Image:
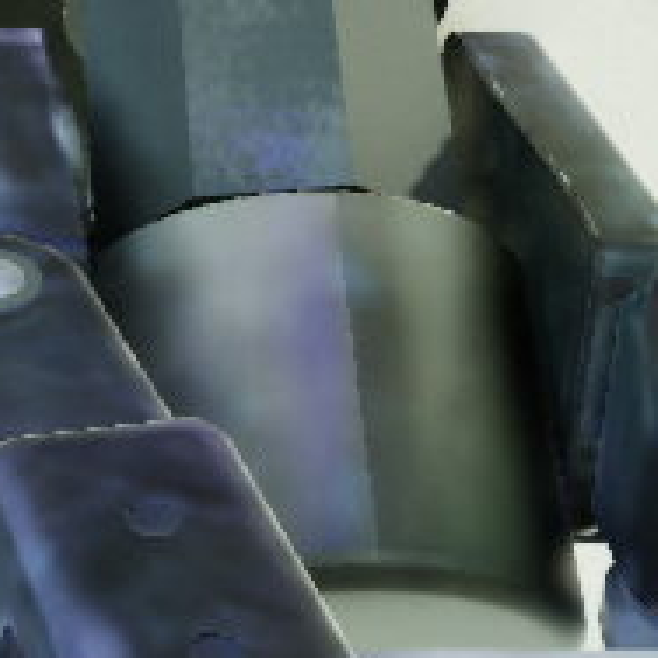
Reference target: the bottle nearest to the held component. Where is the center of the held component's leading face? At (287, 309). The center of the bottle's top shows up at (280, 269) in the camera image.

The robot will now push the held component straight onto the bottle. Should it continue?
No. Tilt the held component's tail end 4.5° farther from the camera, pivoting on its leading end. Then slide it straight on.
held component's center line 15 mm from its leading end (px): (310, 512)
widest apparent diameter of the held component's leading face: 471 px
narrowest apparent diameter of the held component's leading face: 219 px
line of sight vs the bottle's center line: 65.7°
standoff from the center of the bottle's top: 2.9 mm
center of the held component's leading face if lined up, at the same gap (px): (284, 307)
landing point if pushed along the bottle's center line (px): (283, 271)
